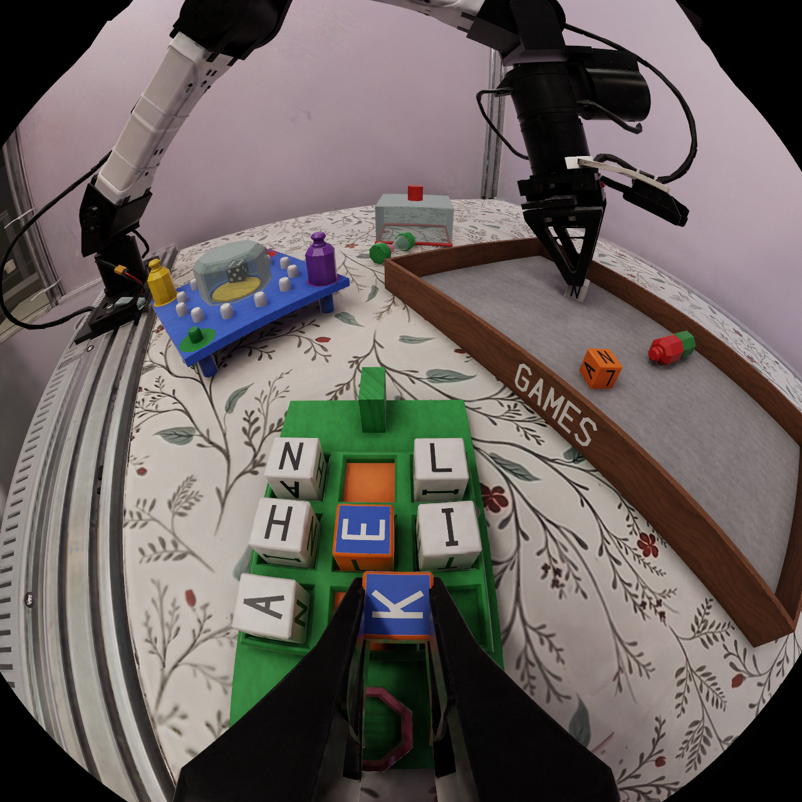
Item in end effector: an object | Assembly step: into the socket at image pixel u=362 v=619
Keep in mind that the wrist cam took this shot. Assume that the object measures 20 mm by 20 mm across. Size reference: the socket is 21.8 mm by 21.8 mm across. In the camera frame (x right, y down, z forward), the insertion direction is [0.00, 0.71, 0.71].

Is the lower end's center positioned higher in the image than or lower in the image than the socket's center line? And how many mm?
1.3 mm higher
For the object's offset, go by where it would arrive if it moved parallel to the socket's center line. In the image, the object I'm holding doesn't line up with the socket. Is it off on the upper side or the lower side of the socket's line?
upper
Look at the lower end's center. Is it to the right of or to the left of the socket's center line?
Right
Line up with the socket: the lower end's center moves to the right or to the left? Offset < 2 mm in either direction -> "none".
Left
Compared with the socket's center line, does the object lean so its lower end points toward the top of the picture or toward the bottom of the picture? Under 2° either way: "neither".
neither
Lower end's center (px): [397, 614]
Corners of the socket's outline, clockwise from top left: [331, 586], [397, 588], [398, 652], [326, 649]
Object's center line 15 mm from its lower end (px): [397, 607]
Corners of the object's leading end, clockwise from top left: [367, 585], [427, 586], [428, 643], [365, 642]
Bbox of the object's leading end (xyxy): [365, 585, 428, 643]
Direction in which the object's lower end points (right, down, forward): [-0.01, 0.71, 0.70]
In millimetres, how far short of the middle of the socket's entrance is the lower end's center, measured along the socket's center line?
Can't tell exactly when looking along the axis: probably 0 to 7 mm. A side view would settle it.
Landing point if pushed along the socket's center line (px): [397, 617]
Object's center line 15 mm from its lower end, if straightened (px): [397, 607]
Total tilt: 0.6°
